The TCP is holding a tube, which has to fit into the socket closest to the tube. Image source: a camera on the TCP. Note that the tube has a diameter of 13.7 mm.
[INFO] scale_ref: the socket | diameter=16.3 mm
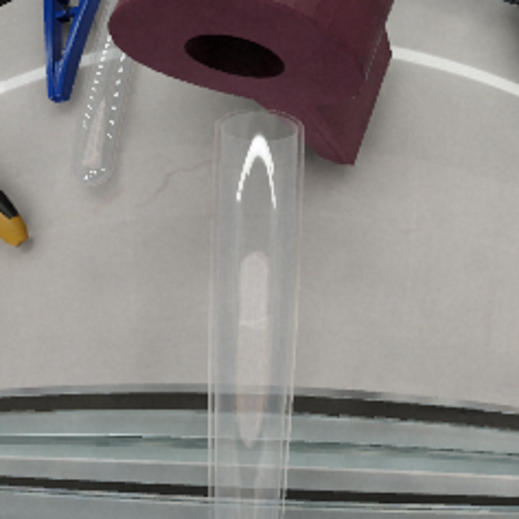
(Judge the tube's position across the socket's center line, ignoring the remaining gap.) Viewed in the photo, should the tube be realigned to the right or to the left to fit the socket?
Left
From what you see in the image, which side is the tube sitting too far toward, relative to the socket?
The right
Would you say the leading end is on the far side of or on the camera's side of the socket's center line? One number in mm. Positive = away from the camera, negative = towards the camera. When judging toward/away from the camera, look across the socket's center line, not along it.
-1
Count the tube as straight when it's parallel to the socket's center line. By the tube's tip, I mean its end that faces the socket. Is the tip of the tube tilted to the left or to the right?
The tip is tilted to the left.
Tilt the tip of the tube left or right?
Right
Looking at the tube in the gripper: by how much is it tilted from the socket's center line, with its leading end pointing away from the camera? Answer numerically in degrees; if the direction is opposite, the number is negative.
11
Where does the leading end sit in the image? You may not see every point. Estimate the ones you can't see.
(259,126)
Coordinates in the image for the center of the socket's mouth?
(234,57)
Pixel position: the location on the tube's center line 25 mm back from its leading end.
(254,271)
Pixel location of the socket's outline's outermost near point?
(238,37)
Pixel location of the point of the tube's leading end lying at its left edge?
(215,123)
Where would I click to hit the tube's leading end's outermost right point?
(302,132)
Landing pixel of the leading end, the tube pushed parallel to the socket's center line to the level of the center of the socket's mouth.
(280,68)
